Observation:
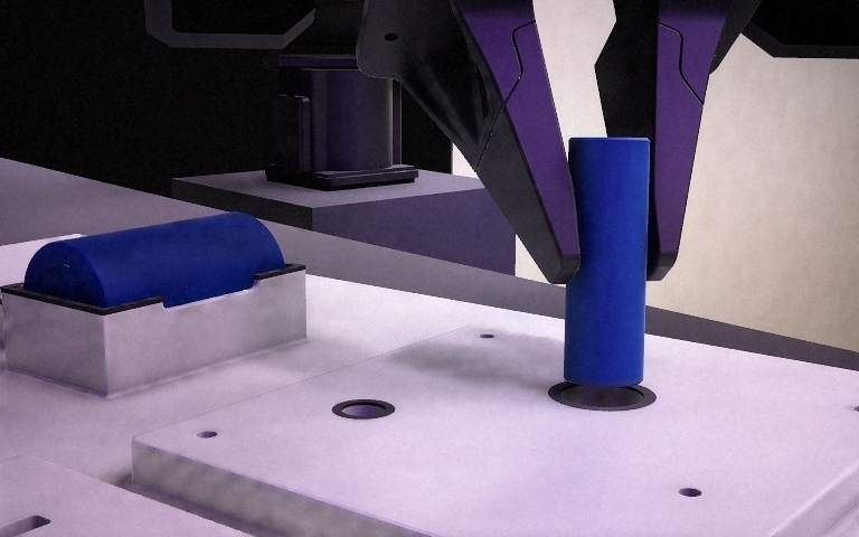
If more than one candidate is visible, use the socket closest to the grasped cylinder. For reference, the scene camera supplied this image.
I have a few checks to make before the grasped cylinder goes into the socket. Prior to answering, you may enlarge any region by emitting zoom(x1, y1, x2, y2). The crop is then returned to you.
zoom(390, 110, 760, 480)
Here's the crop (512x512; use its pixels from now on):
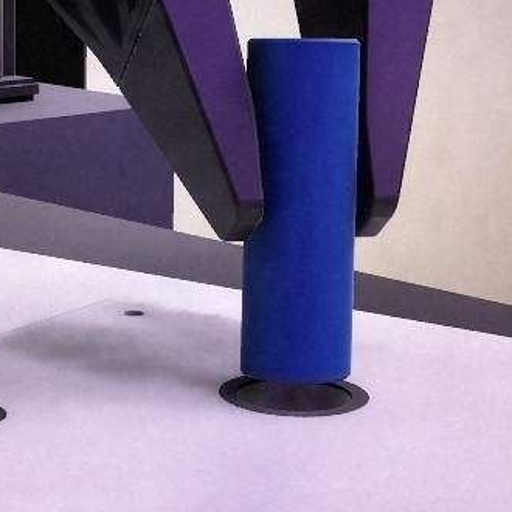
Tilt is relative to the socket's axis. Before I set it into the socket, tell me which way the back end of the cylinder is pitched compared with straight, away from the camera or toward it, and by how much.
Away from the camera by 6°
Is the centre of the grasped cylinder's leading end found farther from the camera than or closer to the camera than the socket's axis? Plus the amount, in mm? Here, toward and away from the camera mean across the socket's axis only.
0 mm
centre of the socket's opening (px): (293, 393)
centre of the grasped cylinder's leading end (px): (295, 374)
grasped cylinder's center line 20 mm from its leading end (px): (298, 239)
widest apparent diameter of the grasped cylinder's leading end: 111 px
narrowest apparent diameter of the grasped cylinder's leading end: 20 px
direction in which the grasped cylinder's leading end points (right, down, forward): [-0.01, 1.00, 0.09]
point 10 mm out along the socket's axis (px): (295, 328)
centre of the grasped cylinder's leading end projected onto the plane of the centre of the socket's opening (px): (294, 394)
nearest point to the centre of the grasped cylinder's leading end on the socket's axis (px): (294, 373)
